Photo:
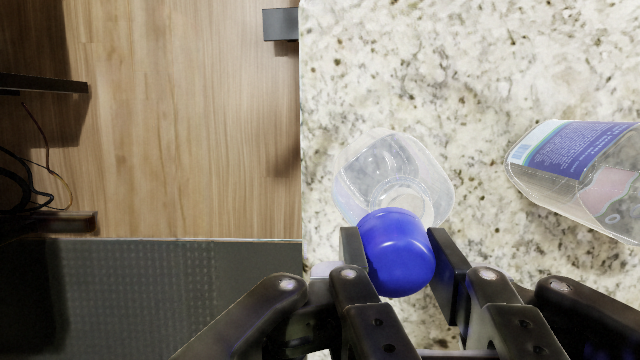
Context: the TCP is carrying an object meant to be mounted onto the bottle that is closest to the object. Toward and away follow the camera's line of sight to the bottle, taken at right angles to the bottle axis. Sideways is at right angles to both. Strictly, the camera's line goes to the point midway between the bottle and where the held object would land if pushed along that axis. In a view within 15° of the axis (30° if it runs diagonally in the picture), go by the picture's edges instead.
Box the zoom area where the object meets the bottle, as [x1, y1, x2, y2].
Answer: [310, 150, 460, 300]
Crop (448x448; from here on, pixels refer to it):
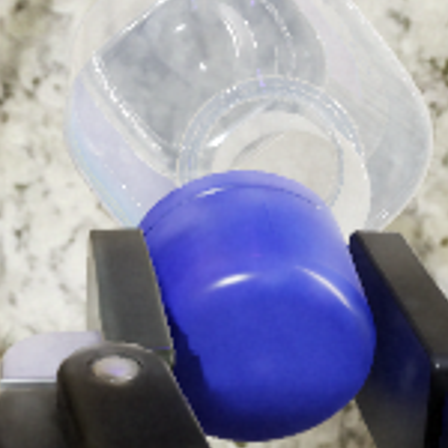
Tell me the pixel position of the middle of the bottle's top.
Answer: (290, 197)
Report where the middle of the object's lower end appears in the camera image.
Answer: (234, 259)
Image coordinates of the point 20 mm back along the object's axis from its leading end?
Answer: (258, 355)
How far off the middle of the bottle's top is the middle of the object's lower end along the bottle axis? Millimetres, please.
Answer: 22 mm
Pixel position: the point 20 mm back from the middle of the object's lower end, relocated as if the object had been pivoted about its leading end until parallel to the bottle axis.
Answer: (253, 307)
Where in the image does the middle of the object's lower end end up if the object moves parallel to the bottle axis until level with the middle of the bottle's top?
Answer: (218, 218)
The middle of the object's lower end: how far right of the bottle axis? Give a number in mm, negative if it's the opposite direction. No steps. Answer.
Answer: -12
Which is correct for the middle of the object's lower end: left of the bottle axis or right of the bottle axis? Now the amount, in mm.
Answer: Left, 12 mm
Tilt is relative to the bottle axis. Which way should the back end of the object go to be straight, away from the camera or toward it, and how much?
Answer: Toward the camera, 19.2 degrees.
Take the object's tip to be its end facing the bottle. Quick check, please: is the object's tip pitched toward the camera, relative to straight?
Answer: Yes
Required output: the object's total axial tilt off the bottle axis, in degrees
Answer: 20.2°
